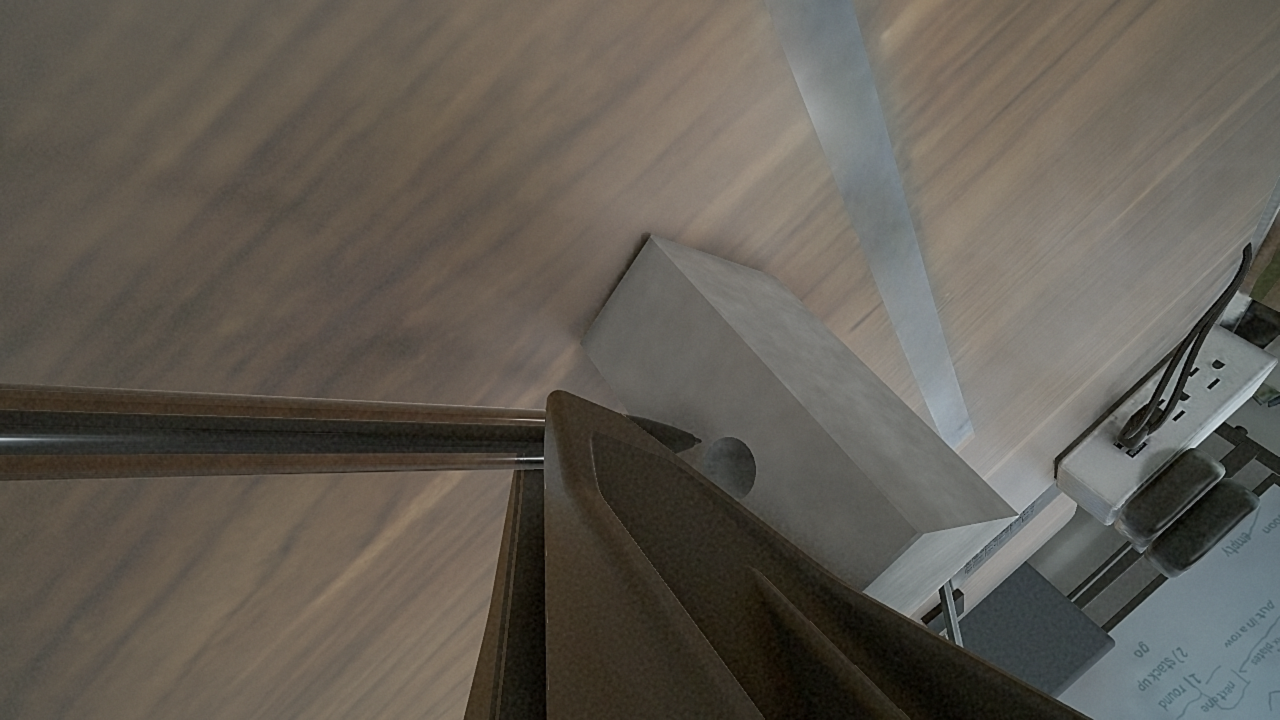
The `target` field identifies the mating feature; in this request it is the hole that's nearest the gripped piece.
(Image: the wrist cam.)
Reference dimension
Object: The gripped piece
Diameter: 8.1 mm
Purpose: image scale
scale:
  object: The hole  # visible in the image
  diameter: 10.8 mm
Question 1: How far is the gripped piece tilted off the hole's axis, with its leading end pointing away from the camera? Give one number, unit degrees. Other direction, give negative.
-1.3
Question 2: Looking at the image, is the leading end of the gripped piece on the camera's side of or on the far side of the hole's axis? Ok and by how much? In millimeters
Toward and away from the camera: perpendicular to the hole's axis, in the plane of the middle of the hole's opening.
Far side, 5 mm
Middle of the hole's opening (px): x=728, y=469
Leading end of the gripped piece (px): x=700, y=441
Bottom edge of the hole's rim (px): x=729, y=502
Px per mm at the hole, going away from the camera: 4.9
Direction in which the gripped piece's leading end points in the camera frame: [0.70, 0.09, 0.71]
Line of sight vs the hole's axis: 36.0°
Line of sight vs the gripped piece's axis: 39.5°
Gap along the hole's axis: 1 mm
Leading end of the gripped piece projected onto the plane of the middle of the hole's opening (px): x=703, y=441
